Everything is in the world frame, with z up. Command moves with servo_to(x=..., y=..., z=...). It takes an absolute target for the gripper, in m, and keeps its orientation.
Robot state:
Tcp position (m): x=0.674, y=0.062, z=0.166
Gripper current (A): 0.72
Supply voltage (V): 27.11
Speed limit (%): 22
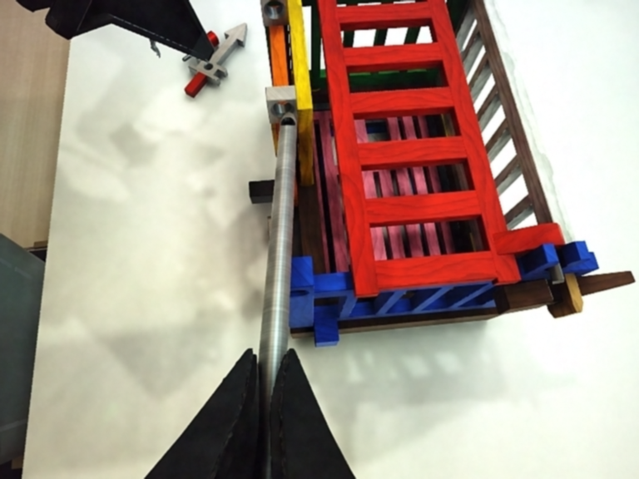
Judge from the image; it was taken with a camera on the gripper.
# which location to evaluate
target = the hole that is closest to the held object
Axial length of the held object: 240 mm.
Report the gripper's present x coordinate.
0.674 m
